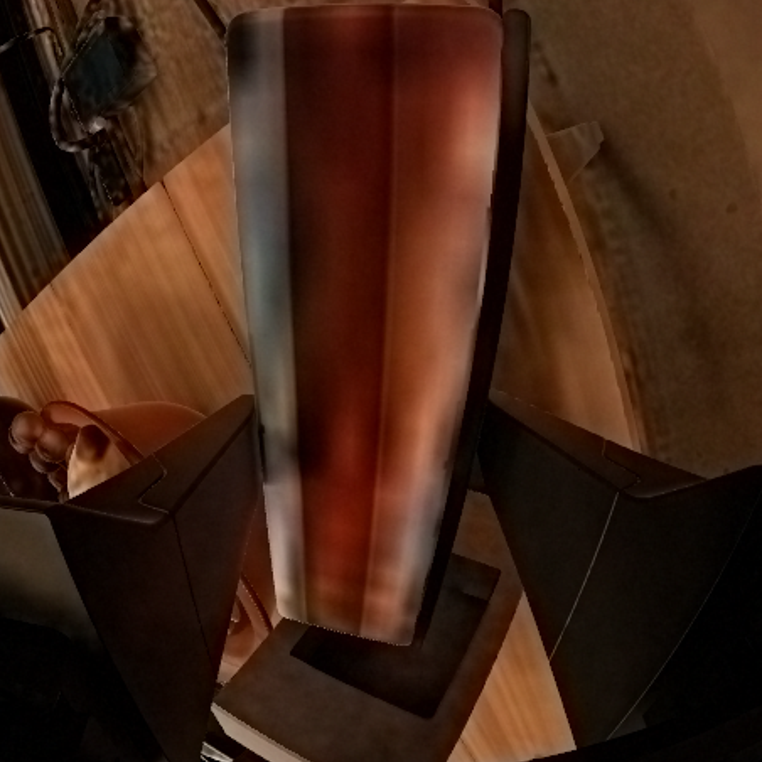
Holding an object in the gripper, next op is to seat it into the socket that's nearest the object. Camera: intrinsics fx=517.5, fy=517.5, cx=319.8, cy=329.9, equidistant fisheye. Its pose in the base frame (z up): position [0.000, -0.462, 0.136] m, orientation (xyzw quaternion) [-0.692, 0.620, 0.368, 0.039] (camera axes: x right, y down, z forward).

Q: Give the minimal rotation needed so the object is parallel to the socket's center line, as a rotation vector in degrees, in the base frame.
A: [0, 0, 2]

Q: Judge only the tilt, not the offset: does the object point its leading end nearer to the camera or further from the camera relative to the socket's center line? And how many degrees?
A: 1° further

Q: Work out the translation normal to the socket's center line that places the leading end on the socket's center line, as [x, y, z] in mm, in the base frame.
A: [0.0, -14.5, 7.0]

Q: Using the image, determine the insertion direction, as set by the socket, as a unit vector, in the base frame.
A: [-1.00, 0.00, 0.00]

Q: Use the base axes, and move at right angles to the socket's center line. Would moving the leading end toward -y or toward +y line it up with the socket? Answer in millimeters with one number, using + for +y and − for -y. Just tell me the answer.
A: -14.5

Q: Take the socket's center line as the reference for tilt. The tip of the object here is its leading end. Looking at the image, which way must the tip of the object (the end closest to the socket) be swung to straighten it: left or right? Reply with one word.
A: right

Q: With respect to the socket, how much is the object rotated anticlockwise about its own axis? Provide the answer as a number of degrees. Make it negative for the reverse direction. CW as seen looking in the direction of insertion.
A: 14

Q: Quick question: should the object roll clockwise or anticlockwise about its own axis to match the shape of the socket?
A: clockwise

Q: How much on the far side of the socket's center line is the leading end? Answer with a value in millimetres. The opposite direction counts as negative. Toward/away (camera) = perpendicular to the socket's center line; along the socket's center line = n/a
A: 12.3

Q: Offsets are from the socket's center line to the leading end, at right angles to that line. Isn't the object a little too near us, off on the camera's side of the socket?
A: No

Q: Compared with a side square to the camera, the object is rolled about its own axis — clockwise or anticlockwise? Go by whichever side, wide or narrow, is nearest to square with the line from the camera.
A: clockwise

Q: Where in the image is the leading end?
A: (373,563)

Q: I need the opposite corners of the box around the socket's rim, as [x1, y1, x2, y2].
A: [288, 526, 502, 721]

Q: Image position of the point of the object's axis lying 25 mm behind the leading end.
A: (378,508)

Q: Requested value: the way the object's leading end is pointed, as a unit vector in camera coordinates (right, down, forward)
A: [0.01, 0.88, 0.48]

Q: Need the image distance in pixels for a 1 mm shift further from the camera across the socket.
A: 2.8

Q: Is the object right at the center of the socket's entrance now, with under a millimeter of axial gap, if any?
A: no

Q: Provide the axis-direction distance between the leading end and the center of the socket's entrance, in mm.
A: 7.7

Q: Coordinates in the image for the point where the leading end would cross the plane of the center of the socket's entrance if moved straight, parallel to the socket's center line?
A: (372,577)
